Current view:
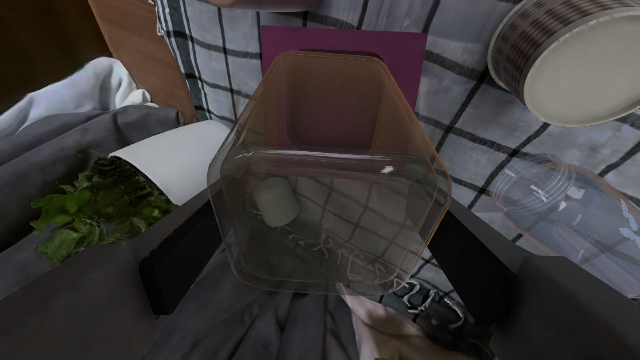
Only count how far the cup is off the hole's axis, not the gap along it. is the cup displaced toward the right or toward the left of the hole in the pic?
toward the left
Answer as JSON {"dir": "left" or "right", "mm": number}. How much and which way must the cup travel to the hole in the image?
{"dir": "right", "mm": 5.7}
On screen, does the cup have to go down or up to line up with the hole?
Up
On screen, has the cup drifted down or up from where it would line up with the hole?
Down
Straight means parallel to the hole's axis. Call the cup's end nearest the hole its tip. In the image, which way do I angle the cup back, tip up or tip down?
Tip down
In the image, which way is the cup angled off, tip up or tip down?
Tip up
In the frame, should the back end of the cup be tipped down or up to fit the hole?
up
